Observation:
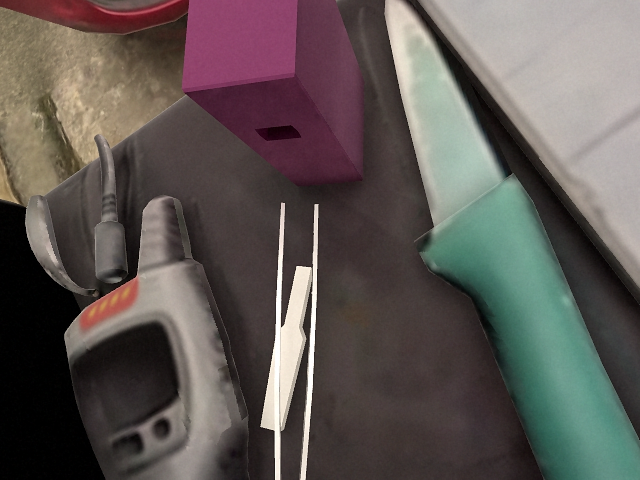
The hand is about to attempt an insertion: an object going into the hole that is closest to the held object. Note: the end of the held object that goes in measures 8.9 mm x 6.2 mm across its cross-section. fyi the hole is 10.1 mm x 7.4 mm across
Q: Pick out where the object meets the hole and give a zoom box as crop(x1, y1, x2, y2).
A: crop(200, 90, 440, 330)
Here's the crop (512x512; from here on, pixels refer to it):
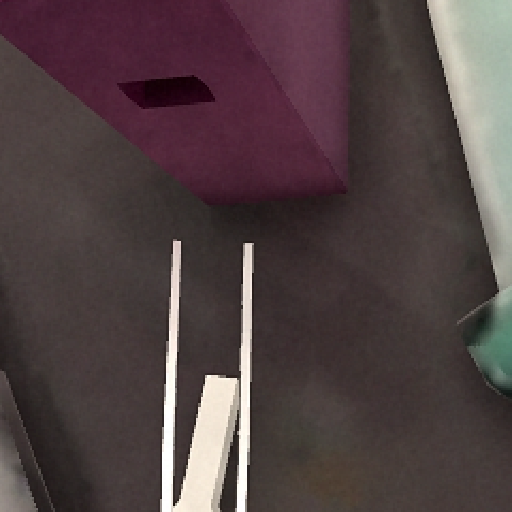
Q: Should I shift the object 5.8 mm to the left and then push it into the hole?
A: No. Tilt the object's back end 13.7° away from the viewer, pivoting on its leading end. Roll it 20.2° anticlockwise, as seen from its back end. Then make that move, and slide it straight in.
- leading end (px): (212,244)
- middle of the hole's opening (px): (167,92)
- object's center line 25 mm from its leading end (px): (205,462)
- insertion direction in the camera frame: [0.03, -0.99, 0.16]
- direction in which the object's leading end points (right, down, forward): [0.01, -0.92, 0.38]
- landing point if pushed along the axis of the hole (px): (218,96)
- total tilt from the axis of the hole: 13.7°
